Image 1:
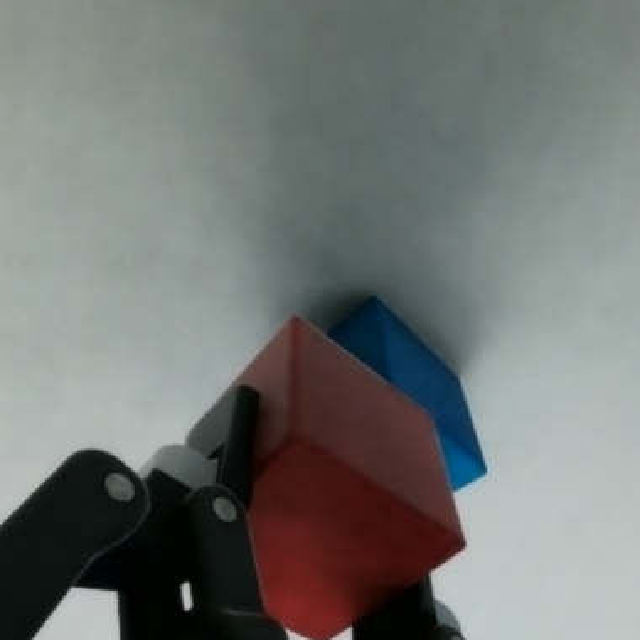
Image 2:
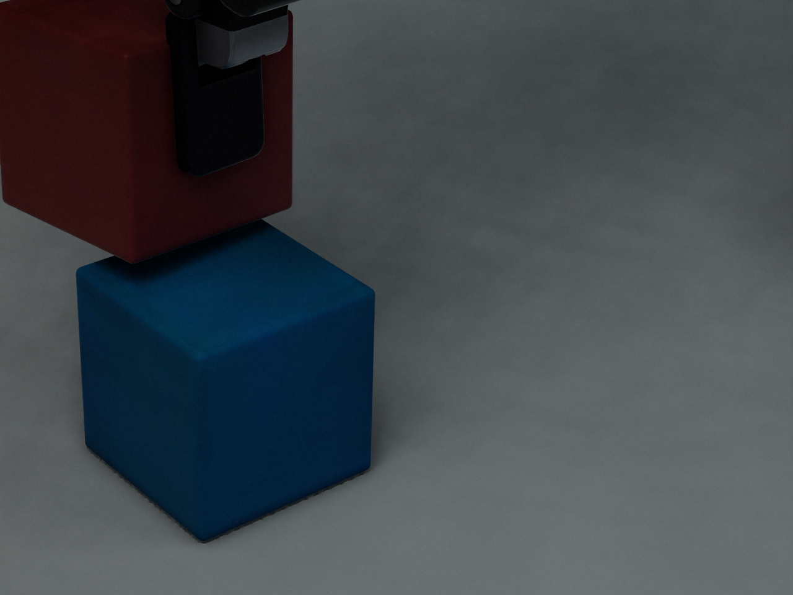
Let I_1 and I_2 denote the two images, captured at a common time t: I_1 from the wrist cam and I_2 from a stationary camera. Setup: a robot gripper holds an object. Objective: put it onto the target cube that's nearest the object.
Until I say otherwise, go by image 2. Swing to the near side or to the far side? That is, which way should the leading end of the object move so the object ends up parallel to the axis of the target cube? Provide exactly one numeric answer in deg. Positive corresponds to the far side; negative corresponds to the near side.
4.6
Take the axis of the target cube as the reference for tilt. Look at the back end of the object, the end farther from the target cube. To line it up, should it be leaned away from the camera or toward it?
Toward it
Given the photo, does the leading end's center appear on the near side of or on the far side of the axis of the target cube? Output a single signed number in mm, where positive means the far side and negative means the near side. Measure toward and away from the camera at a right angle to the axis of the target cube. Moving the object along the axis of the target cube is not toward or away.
28.5
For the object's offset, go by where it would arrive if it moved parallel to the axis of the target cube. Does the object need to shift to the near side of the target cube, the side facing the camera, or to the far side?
near
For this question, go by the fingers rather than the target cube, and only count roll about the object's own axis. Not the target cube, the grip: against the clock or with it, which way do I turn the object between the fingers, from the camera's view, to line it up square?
with
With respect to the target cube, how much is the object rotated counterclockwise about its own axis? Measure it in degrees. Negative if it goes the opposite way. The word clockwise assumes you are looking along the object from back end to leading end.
5.9
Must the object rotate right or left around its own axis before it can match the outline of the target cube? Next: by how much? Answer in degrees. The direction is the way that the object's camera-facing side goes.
Left, 5.9 degrees
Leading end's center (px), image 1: (308, 424)
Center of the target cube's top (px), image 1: (379, 474)
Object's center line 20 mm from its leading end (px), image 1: (308, 471)
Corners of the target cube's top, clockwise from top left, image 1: (266, 475), (390, 385), (490, 474), (370, 543)
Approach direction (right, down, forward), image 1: [-0.02, -0.71, 0.70]
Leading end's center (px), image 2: (147, 206)
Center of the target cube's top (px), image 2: (224, 277)
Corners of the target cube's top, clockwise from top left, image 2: (72, 266), (248, 207), (378, 288), (197, 357)
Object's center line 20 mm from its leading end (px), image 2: (145, 127)
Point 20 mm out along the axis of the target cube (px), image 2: (223, 199)
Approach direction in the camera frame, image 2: [-0.03, 0.87, 0.49]
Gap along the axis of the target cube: 3.8 mm
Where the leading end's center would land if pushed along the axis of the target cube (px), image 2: (148, 221)
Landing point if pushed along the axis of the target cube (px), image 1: (307, 415)
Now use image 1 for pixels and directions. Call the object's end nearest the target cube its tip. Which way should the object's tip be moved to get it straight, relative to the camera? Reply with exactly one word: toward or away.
toward
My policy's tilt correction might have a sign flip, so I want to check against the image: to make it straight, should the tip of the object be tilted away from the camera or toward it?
The tip should be tilted toward the camera.
